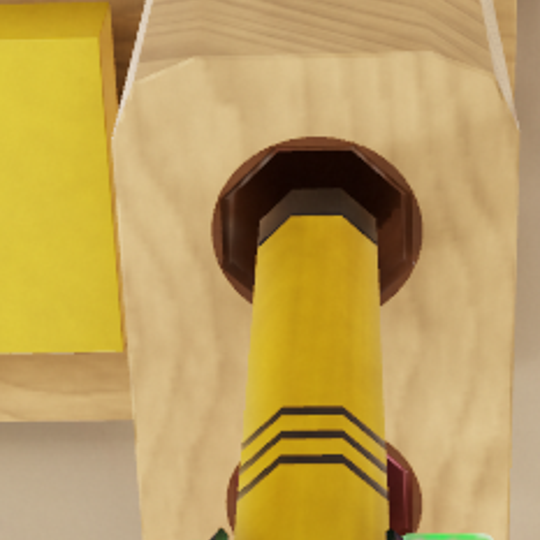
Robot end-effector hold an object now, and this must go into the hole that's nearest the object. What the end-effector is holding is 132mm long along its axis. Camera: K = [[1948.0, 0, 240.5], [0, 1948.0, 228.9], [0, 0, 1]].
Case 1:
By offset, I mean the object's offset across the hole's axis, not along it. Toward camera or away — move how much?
2 mm away from the camera.
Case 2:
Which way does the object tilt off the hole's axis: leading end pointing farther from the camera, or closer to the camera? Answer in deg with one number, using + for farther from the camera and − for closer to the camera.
1
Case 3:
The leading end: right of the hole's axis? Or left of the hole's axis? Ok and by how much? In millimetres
0 mm
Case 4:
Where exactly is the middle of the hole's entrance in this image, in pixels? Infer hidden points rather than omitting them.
(316, 232)
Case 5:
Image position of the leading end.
(318, 237)
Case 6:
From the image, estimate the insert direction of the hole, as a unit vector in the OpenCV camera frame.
[0.04, -0.45, 0.89]
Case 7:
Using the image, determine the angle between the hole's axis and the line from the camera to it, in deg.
27 degrees
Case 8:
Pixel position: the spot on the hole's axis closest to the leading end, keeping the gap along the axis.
(316, 249)
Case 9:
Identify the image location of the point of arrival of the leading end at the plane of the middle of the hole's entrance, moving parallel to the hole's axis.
(318, 221)
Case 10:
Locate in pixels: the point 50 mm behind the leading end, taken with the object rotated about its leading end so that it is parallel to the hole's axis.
(314, 490)
